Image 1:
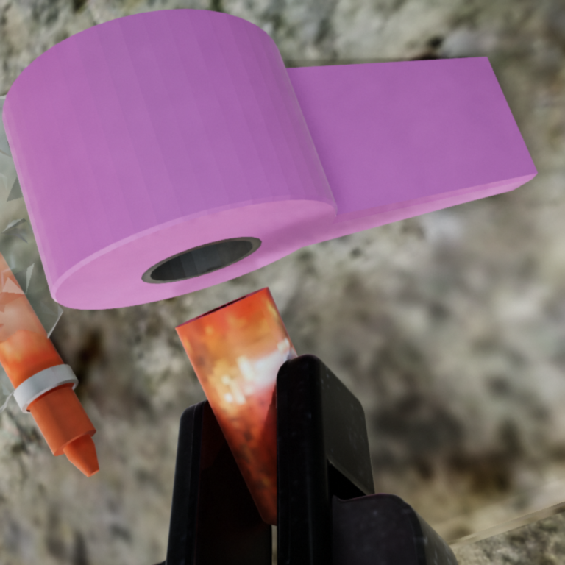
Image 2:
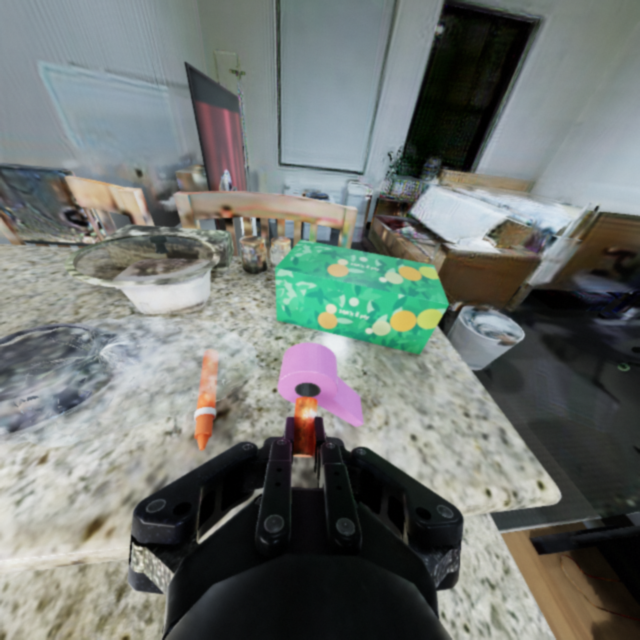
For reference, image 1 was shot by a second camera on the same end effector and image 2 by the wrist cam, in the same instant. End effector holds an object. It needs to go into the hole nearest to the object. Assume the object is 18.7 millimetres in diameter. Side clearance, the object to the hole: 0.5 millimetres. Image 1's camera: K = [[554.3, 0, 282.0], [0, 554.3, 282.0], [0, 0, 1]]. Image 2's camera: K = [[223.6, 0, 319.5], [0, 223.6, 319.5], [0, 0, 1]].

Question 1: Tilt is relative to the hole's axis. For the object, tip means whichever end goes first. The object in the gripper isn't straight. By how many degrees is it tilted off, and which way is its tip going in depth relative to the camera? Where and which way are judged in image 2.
12°, tip toward the camera

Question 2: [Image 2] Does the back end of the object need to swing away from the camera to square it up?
No

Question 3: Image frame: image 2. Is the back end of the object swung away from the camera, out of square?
Yes

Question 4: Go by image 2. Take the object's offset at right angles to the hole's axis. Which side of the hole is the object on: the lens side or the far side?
the far side

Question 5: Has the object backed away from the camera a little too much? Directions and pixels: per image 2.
Yes
